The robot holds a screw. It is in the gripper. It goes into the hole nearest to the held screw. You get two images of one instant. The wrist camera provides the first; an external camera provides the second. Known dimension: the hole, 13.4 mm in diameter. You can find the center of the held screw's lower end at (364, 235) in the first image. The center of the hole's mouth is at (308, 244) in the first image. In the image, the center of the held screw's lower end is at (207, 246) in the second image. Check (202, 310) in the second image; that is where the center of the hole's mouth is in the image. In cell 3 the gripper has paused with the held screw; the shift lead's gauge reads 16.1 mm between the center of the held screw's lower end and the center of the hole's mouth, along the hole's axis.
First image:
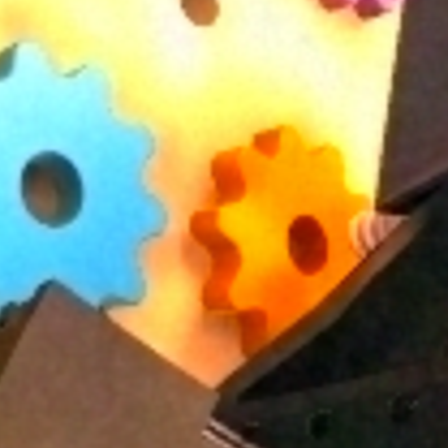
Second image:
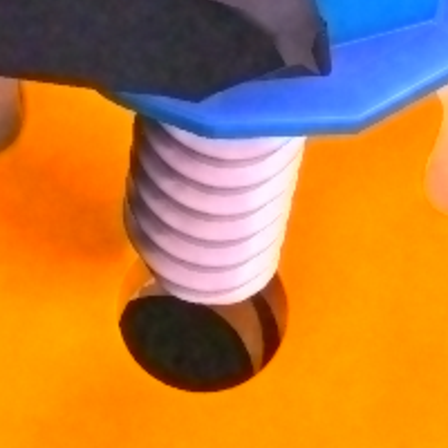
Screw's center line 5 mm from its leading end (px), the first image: (380, 231)
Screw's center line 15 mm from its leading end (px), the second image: (224, 149)
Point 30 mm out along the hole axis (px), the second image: (217, 184)
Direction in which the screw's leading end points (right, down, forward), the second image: [-0.06, 0.43, 0.90]
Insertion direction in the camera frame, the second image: [-0.01, 0.29, 0.96]
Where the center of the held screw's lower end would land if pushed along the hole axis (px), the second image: (199, 310)
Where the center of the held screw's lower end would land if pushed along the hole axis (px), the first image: (308, 246)
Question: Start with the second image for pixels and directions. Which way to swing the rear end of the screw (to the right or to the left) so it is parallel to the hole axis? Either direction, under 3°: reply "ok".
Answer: ok
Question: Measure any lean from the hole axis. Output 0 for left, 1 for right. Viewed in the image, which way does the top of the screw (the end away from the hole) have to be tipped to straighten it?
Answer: 0
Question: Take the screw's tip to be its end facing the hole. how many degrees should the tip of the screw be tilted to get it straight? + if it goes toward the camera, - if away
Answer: -9°
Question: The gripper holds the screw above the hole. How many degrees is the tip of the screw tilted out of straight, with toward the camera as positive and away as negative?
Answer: +9°
